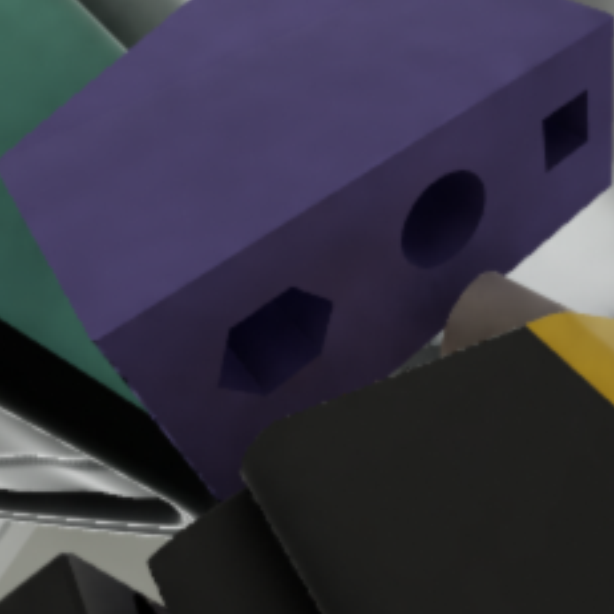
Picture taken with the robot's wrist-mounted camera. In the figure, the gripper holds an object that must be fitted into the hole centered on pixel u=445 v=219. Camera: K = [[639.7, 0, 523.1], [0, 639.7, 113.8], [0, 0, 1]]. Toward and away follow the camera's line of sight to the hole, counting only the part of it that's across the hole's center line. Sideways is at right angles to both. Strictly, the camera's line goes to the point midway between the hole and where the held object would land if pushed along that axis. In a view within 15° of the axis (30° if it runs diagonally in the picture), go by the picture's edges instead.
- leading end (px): (469,317)
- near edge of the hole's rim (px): (419,196)
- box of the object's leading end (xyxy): [437, 269, 497, 367]
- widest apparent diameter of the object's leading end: 108 px
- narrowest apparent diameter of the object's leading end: 39 px
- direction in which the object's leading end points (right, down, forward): [-0.85, -0.31, 0.42]
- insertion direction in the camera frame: [-0.72, -0.36, 0.59]
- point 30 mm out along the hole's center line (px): (566,306)
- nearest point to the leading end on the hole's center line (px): (478,242)
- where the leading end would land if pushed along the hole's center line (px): (439,293)
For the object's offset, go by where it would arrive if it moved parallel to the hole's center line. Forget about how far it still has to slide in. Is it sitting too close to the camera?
No
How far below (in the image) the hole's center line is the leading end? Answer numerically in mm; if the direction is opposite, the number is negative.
12
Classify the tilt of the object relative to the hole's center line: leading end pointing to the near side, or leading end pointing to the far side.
near side
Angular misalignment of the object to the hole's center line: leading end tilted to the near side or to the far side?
near side
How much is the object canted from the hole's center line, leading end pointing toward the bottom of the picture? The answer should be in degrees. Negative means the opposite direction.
9.7
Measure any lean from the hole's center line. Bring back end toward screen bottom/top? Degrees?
Toward screen bottom, 9.7°
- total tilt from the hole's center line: 13.1°
